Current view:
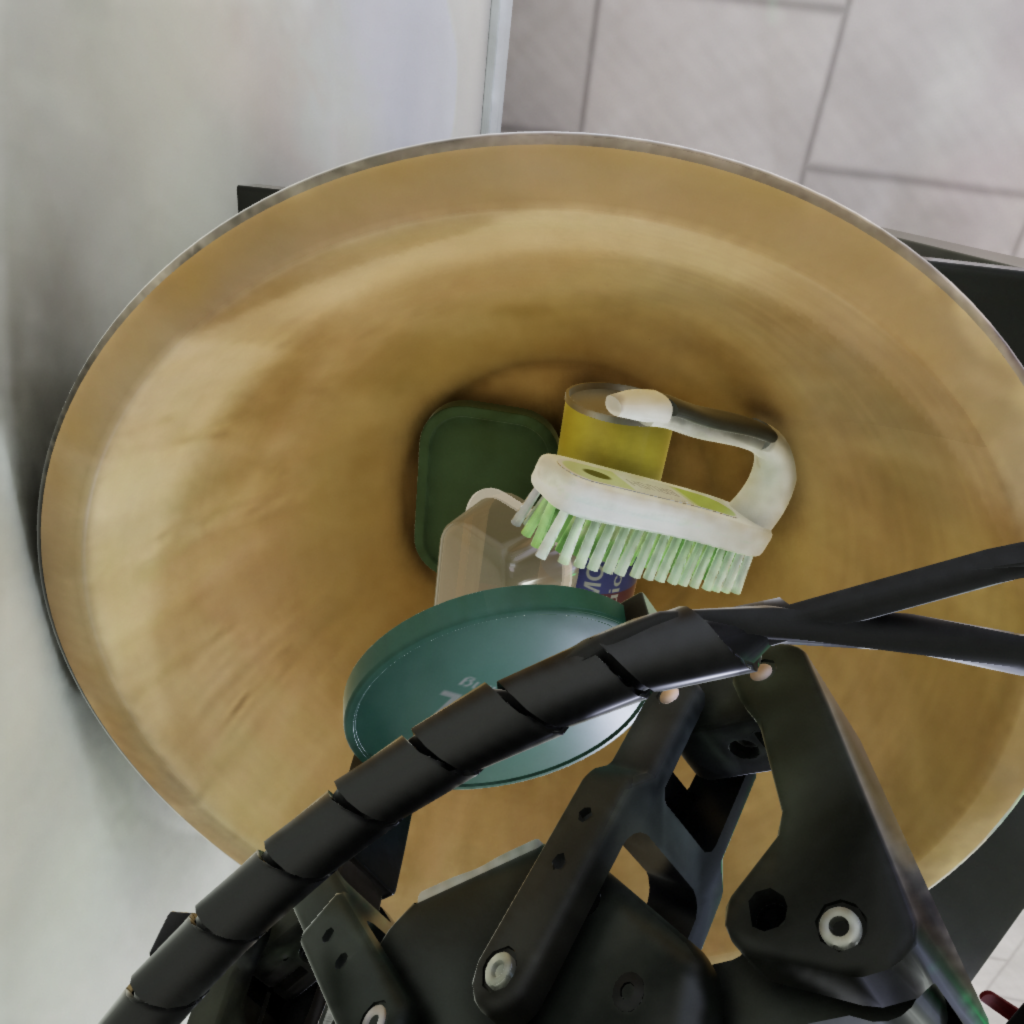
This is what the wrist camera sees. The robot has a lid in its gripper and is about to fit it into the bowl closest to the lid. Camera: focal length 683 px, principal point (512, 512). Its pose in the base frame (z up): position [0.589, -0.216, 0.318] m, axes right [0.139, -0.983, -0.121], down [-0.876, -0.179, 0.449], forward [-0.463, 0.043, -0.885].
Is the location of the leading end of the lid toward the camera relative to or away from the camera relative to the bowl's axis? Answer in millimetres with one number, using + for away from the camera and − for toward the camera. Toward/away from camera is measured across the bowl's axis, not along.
-18.6
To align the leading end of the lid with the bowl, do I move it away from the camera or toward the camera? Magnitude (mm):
Away, 18.6 mm
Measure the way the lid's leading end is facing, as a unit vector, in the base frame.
[0.22, 0.34, -0.91]
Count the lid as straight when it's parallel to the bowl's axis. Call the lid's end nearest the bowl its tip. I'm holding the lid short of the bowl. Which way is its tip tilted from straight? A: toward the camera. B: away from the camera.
A
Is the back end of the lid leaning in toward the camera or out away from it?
away
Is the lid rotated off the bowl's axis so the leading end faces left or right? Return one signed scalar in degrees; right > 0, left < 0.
-20
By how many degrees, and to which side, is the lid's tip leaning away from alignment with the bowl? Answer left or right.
20 degrees, left
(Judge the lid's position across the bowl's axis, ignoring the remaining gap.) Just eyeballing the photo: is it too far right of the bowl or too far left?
It's too far left.
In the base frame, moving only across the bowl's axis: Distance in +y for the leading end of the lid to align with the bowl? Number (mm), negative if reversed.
-6.2
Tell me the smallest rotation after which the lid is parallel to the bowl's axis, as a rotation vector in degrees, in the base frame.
[-20, 13, 0]
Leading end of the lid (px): (502, 688)
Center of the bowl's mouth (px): (521, 694)
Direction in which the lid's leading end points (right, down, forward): [-0.19, -0.67, 0.72]
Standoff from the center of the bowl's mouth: 19.8 mm
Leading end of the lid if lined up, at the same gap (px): (514, 740)
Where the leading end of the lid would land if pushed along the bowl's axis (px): (510, 645)
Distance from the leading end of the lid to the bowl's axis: 19.6 mm
